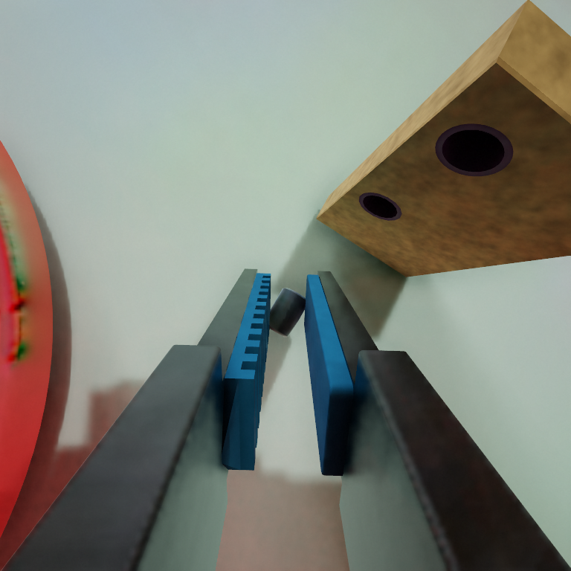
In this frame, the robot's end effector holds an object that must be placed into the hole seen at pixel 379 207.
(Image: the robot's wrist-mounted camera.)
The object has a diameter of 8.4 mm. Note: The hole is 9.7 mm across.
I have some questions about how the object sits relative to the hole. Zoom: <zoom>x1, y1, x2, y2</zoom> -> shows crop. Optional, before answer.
<zoom>240, 160, 460, 380</zoom>
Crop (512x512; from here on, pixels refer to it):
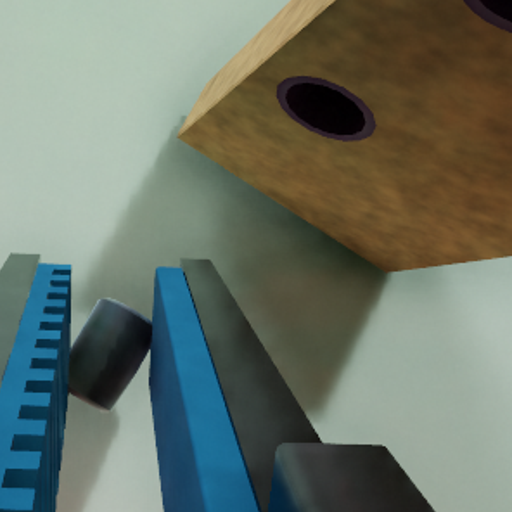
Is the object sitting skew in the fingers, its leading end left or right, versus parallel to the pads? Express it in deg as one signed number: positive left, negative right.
-28
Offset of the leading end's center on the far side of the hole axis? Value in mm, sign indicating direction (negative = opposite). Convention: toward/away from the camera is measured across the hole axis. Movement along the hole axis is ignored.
9
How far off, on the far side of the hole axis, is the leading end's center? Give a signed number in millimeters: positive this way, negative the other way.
9
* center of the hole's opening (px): (324, 110)
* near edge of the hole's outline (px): (337, 91)
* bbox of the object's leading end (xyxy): [101, 294, 161, 329]
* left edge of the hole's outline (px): (286, 90)
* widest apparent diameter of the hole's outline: 85 px
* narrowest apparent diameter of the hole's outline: 42 px
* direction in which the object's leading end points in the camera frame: [0.50, -0.85, 0.14]
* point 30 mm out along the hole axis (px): (204, 333)
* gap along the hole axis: 31 mm
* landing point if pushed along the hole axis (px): (244, 108)
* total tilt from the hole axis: 1°
